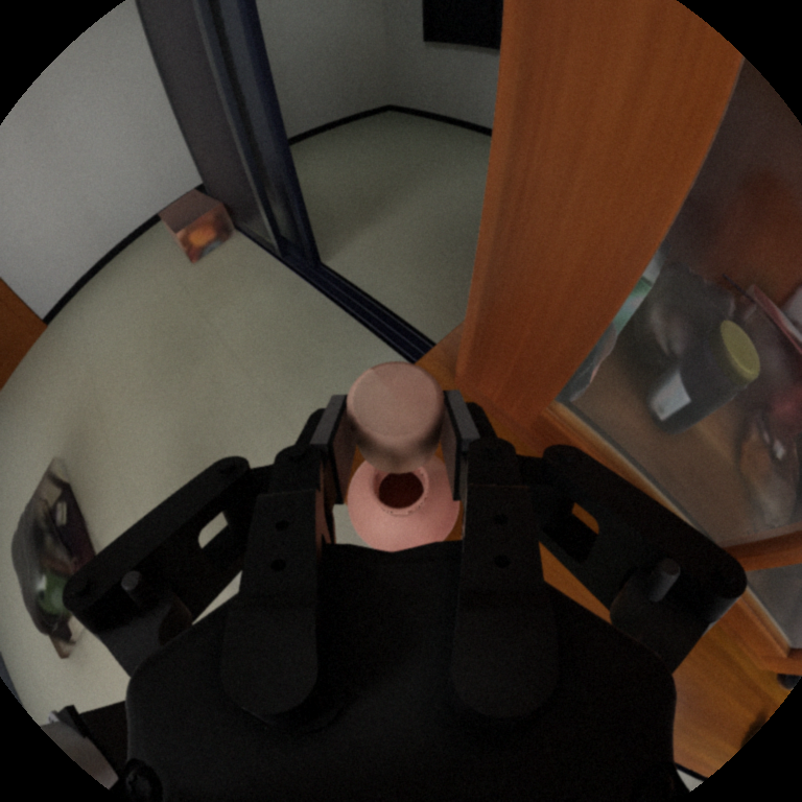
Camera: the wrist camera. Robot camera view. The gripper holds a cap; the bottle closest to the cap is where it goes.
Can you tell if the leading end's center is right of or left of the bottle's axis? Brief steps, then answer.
Leading end at (398, 433), bottle at (398, 482)
Gap along the axis ≈ 36.3 mm
Pushed straight on, it lands at (401, 458)
Its miss has a component of 2.7 px right
Scale that way ≈ 2.01 px/mm
Offset = 2.7 / 2.01 = 1.3 mm
Answer: Right
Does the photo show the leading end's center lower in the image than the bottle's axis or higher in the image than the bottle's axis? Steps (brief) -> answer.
Leading end at (398, 433), bottle at (398, 482)
Gap along the axis ≈ 36.3 mm
Pushed straight on, it lands at (401, 458)
Its miss has a component of 24.0 px up in the image
Scale that way ≈ 1.94 px/mm
Offset = 24.0 / 1.94 = 12.4 mm
Answer: Higher
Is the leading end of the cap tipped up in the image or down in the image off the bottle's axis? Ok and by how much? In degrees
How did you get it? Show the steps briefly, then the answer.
Leading end at (398, 433)
20 mm back along its center line: (395, 409)
If it were straight, that would be at (395, 413)
The difference has a component of 4.6 px up in the image
At about 2.63 px/mm, that's 4.6 / 2.63 = 1.7 mm
Its back end leans asin(1.7 / 20) = 5° that way, so its leading end points down in the image
Answer: Down, 5°
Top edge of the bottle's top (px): (398, 453)
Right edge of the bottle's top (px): (429, 482)
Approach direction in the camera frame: [0.04, 0.43, 0.90]
